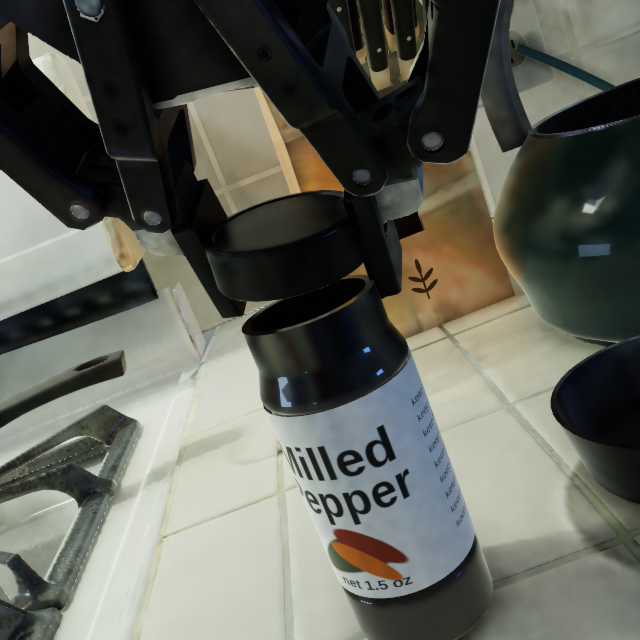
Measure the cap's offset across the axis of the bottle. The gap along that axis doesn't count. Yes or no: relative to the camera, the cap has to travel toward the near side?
Yes

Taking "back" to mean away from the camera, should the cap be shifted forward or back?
forward

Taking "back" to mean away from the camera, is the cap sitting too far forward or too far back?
too far back

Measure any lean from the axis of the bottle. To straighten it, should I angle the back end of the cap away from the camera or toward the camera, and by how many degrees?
Away from the camera, 11 degrees

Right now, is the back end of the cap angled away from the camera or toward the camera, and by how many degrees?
Toward the camera, 11 degrees

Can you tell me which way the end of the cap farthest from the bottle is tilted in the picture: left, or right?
Right
